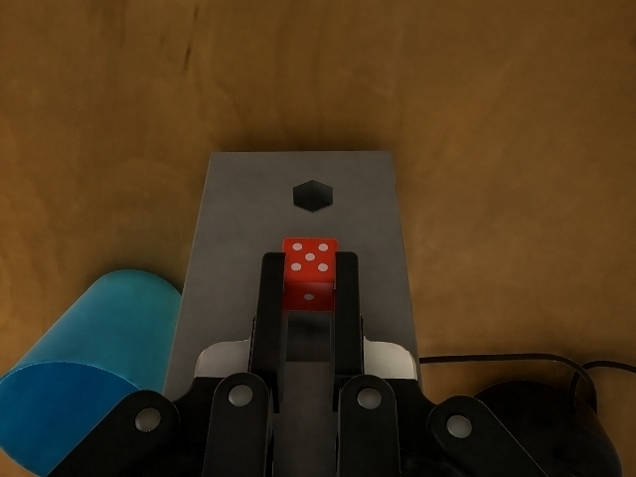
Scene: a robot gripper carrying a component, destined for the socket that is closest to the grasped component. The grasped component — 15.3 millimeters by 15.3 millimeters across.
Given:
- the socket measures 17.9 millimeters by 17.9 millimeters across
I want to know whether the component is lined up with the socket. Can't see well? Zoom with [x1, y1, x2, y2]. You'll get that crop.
[220, 210, 380, 370]
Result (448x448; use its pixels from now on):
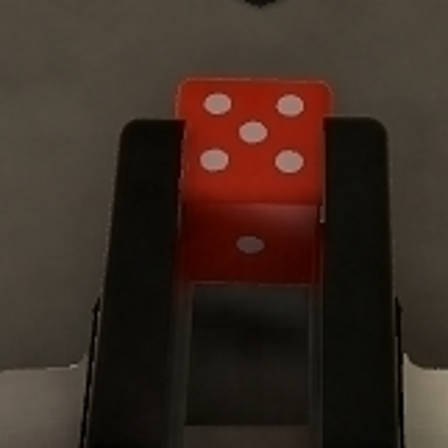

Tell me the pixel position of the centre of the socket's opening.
[254, 352]

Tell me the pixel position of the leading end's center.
[252, 228]

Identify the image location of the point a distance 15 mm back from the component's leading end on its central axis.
[253, 134]

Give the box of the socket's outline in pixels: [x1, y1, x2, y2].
[169, 283, 337, 425]

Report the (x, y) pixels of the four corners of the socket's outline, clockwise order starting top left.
[177, 284], [333, 283], [337, 424], [169, 425]

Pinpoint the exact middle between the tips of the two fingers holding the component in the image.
[252, 178]

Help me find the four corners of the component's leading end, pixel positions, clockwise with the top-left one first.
[183, 168], [326, 172], [326, 292], [173, 288]

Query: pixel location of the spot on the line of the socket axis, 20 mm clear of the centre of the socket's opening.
[249, 247]

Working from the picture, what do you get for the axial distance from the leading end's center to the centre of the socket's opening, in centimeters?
1.88 cm

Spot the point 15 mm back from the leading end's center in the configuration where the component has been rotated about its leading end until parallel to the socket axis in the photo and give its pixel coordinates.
[248, 135]

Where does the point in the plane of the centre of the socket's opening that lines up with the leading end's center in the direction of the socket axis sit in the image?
[257, 327]

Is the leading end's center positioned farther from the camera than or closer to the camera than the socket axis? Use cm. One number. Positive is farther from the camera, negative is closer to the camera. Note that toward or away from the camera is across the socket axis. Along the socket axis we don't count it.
+0.32

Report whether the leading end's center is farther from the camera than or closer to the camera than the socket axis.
Farther

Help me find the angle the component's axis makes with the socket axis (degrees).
2°
